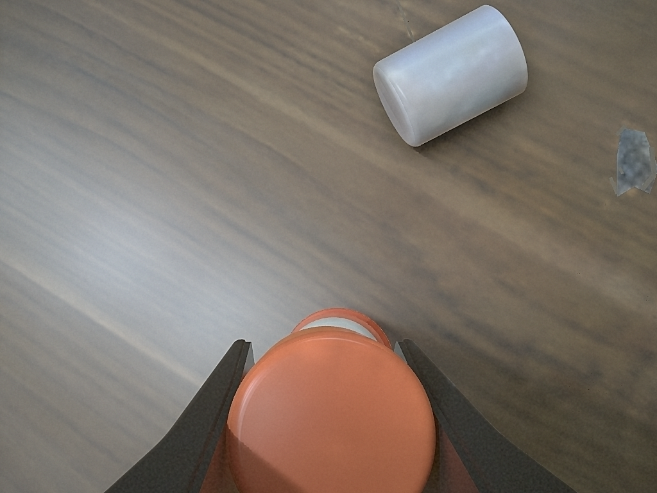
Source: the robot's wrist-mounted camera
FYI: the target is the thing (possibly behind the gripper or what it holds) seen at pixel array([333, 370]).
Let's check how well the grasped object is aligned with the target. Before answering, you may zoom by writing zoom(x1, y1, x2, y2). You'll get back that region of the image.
zoom(210, 223, 480, 493)
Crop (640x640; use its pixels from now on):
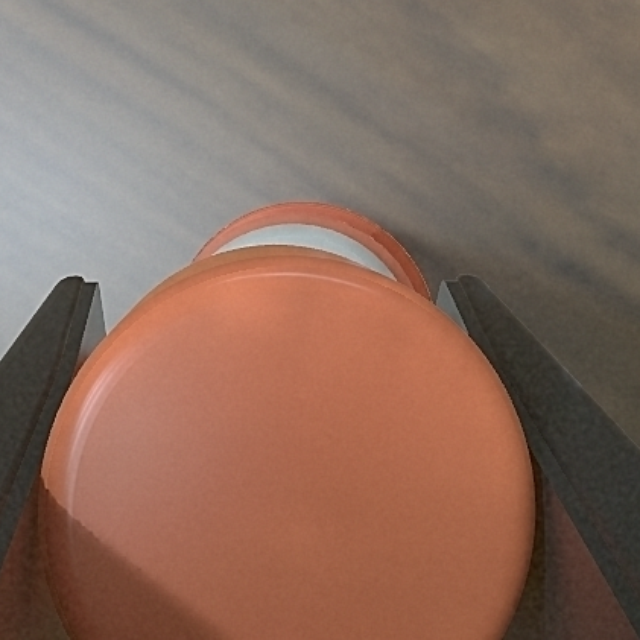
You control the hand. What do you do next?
Swing the grasped object's back end 6° left, pivoting on its leading end. Move the grasped object 3.9 mm up in the image. Then slide it straight on.
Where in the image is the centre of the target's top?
[292, 349]
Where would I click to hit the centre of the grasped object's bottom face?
[275, 441]
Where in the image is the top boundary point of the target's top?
[292, 223]
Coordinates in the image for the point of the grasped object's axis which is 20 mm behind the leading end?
[286, 497]
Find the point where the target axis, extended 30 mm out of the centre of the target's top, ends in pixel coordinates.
[266, 383]
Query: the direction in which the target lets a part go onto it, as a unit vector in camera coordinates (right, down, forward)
[0.07, 0.12, 0.99]
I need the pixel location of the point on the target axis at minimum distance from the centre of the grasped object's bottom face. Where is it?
[266, 384]
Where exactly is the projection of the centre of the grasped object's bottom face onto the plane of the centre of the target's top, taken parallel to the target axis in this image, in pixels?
[299, 393]
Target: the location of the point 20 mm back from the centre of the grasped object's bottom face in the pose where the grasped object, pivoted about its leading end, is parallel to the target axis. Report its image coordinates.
[250, 492]
